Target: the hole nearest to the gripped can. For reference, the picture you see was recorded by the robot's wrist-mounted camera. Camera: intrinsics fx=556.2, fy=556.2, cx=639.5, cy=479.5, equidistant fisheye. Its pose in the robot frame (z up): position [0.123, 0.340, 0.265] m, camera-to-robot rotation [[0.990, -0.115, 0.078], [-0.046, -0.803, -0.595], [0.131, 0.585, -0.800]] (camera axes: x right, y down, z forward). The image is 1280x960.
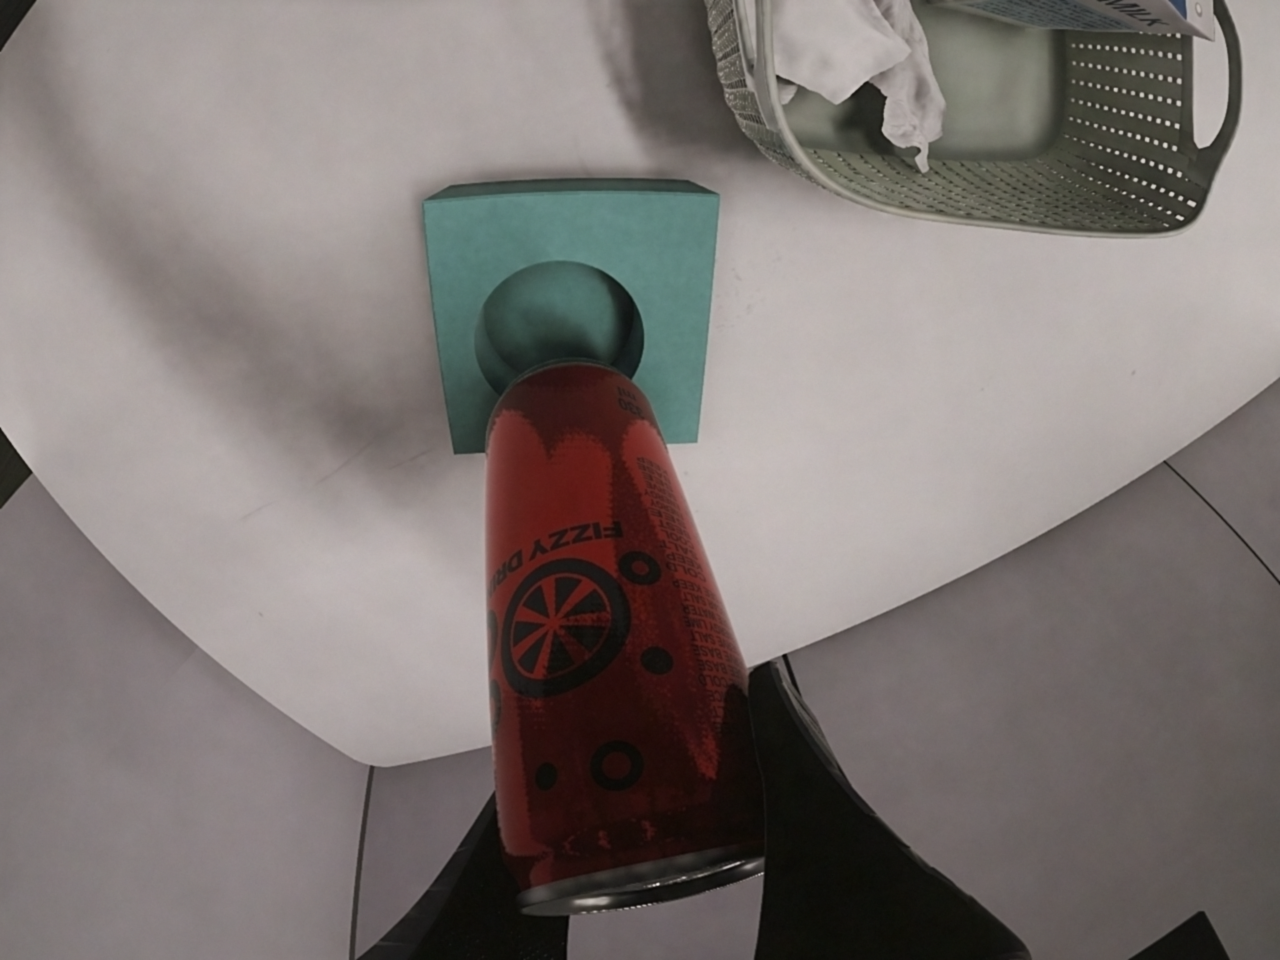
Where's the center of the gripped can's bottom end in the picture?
(569, 423)

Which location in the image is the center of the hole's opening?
(559, 343)

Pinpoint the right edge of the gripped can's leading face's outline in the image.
(644, 417)

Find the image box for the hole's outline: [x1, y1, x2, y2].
[474, 260, 644, 417]

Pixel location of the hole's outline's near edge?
(557, 260)

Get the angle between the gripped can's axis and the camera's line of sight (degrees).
36

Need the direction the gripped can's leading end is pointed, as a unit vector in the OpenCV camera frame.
[-0.20, -0.65, 0.73]

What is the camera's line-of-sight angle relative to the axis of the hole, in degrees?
22

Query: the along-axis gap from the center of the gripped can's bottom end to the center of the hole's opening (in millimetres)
10.5

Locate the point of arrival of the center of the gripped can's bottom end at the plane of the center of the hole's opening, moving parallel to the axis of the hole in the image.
(568, 409)

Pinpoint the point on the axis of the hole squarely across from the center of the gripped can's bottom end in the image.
(559, 355)

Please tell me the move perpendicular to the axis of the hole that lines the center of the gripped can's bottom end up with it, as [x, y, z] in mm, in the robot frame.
[-0.4, 25.8, 0.0]

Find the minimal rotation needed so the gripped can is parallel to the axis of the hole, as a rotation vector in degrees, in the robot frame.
[-6, -4, 0]

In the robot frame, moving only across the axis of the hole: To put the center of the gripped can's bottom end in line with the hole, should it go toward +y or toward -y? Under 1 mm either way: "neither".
+y

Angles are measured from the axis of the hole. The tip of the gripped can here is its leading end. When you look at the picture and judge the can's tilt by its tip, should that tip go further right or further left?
The tip should go further right.

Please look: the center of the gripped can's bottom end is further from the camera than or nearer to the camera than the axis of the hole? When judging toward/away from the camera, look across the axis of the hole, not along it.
Further

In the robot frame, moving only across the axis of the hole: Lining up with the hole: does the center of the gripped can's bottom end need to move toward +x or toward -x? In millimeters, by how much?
0.4 mm -x

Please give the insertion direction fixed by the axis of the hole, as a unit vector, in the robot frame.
[0.00, 0.00, -1.00]

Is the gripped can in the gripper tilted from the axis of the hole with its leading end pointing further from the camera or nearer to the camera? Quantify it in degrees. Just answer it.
5° nearer

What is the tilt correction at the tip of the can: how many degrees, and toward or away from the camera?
5° away from the camera
